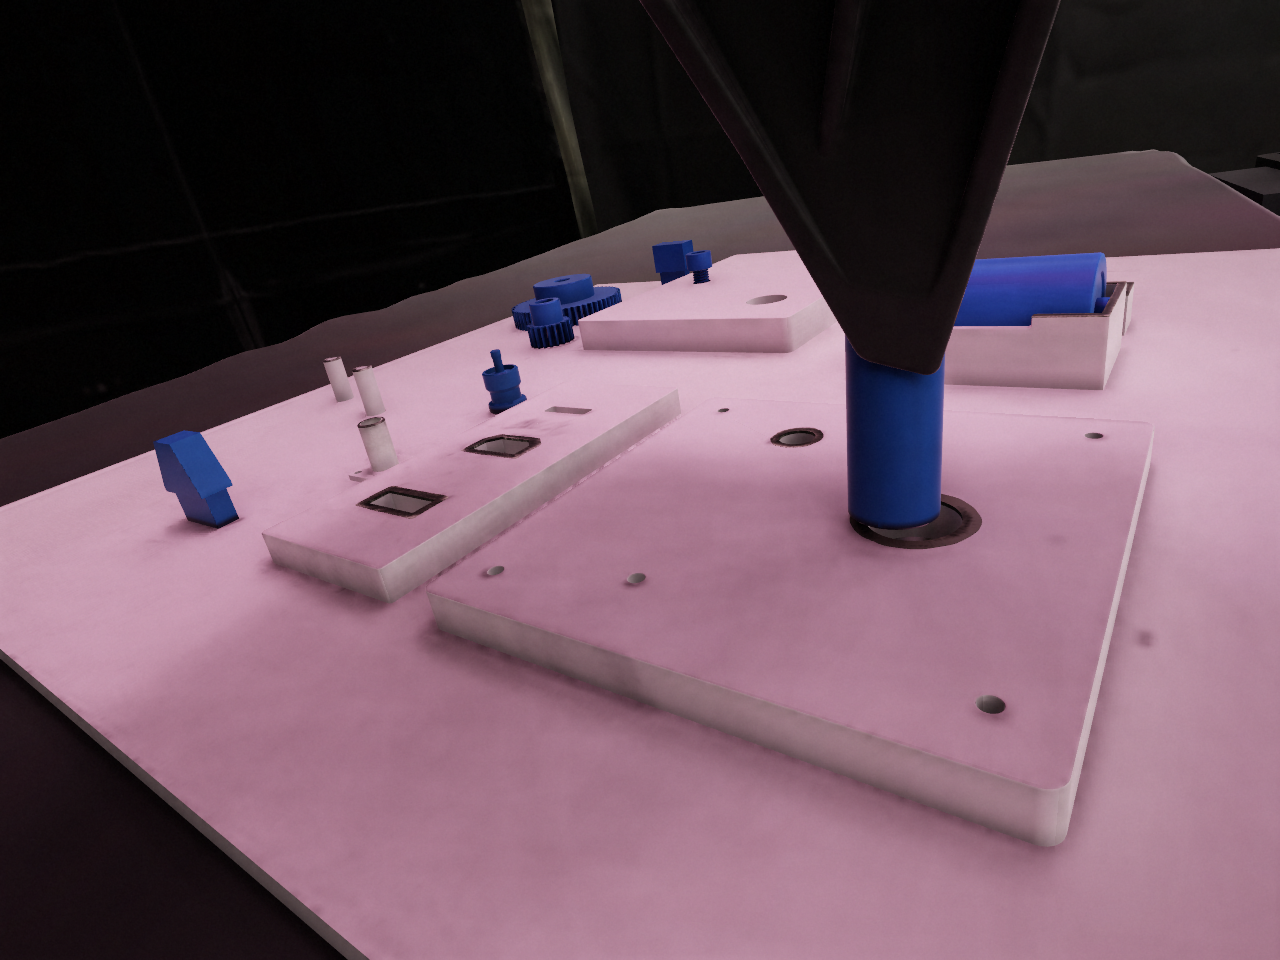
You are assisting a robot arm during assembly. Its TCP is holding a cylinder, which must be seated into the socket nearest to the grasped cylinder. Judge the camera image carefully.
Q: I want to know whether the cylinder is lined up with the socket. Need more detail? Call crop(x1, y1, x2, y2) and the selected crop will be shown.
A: crop(820, 330, 1080, 590)
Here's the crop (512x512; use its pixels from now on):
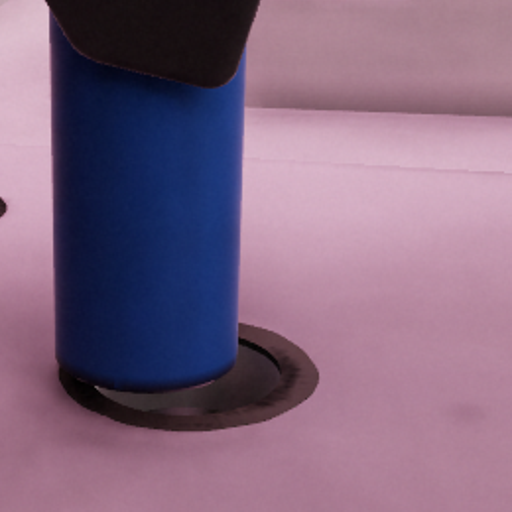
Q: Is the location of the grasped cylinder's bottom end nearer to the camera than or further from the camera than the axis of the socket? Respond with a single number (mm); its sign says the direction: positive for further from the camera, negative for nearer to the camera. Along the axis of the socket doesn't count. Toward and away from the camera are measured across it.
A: -2.1
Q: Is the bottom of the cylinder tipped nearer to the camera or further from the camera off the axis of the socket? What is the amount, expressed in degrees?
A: Nearer, 4°
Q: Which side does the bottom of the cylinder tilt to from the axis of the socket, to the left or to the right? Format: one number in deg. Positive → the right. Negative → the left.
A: -2
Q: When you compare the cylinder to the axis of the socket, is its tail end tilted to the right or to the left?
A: Right
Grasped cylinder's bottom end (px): [144, 359]
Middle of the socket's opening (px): [182, 370]
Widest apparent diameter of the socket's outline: 193 px
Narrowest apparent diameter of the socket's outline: 86 px
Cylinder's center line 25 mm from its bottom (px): [145, 95]
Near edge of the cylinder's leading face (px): [144, 396]
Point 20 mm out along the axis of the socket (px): [179, 170]
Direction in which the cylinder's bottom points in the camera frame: [0.11, 0.93, 0.35]
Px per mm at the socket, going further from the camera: 5.1
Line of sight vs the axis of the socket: 62°
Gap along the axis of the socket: 2.3 mm
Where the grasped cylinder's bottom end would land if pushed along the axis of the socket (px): [144, 381]
